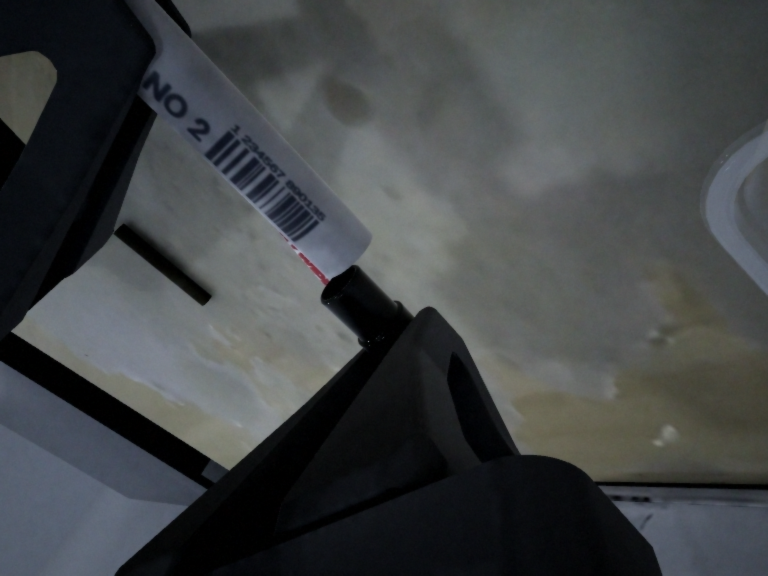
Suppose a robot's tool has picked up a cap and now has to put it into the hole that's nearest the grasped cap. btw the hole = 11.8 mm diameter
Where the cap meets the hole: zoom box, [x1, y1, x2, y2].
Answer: [240, 220, 430, 410]
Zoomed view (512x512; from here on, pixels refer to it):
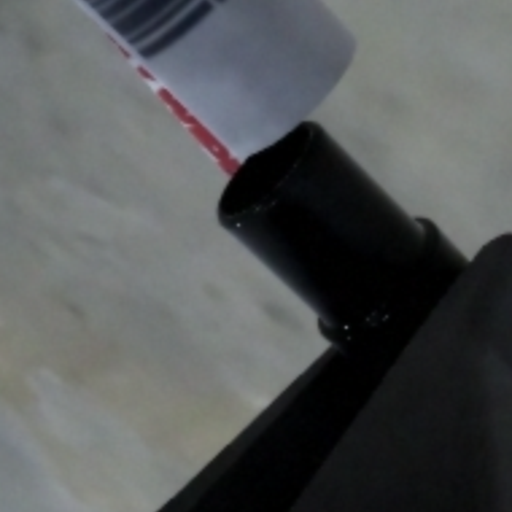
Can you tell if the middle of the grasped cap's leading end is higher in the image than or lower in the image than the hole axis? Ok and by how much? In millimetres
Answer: lower, 6.1 mm
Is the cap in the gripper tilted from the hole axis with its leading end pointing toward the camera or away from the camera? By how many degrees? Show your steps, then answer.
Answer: Leading end at (264, 168)
10 mm back along its center line: (344, 245)
If it were straight, that would be at (344, 246)
The difference has a component of 0.4 px away from the camera
At about 4.56 px/mm, that's 0.4 / 4.56 = 0.1 mm
Its back end leans asin(0.1 / 10) = 1° that way, so its leading end points toward the camera
Answer: toward, 1°
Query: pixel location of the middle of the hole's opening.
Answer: (294, 93)
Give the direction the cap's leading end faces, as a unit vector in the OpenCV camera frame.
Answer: [-0.65, -0.66, -0.39]
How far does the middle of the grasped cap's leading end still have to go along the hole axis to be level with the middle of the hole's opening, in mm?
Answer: 2.9 mm
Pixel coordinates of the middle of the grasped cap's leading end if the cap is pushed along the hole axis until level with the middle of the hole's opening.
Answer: (240, 145)
